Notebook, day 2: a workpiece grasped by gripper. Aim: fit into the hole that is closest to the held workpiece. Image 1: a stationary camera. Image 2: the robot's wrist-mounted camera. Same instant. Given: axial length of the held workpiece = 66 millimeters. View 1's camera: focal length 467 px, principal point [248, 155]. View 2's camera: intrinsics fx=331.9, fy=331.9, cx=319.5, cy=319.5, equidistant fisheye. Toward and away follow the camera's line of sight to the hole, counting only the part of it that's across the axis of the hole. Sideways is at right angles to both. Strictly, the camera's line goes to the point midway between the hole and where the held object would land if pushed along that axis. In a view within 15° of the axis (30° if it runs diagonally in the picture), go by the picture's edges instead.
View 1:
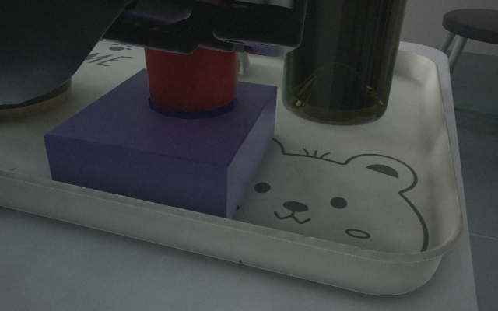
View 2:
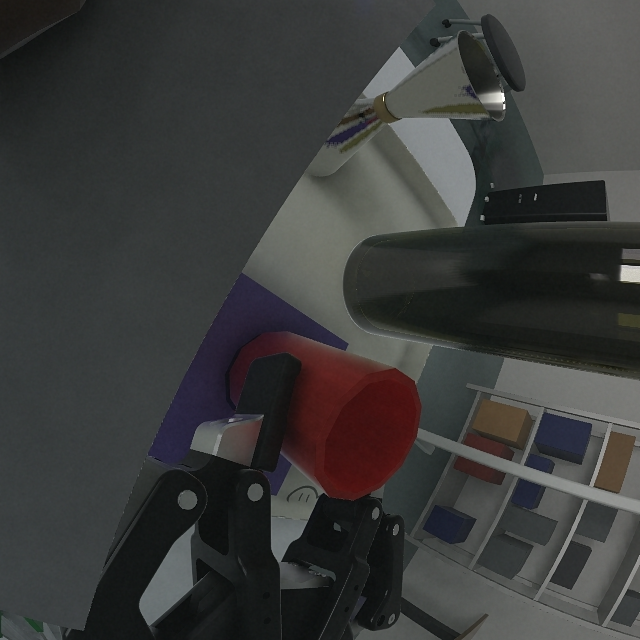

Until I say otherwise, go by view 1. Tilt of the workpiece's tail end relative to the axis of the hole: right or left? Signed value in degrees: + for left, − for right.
2
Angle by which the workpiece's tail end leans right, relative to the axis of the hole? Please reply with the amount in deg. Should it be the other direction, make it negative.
-2
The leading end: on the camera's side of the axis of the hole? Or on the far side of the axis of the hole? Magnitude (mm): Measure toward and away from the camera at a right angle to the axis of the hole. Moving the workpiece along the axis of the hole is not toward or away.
far side, 1.9 mm
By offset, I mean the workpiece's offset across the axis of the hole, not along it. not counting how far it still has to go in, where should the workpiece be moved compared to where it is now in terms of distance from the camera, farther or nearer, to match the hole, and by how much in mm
nearer, 1.9 mm
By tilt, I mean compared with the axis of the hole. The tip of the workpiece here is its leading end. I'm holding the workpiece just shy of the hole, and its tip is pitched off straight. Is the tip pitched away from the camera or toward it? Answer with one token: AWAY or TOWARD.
AWAY
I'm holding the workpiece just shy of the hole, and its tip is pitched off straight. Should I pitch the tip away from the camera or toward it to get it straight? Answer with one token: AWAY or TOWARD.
TOWARD
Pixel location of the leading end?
[193, 92]
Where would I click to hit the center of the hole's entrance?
[193, 100]
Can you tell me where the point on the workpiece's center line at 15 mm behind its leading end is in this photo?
[192, 64]
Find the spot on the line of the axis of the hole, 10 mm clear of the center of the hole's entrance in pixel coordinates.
[193, 81]
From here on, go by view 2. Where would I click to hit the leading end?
[274, 379]
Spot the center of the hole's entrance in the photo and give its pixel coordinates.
[269, 380]
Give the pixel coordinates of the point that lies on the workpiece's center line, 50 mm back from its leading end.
[342, 420]
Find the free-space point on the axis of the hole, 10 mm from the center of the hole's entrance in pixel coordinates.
[280, 386]
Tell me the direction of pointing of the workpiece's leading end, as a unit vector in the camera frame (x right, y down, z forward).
[-0.57, -0.14, 0.81]
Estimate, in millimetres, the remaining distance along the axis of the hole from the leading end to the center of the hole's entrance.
3.7 mm
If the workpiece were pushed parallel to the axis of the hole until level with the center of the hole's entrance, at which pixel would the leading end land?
[270, 377]
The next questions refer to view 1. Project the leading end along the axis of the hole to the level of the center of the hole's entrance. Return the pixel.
[193, 99]
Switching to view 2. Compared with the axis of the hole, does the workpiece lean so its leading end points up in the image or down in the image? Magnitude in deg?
up, 3°
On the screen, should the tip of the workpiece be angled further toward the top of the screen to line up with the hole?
No
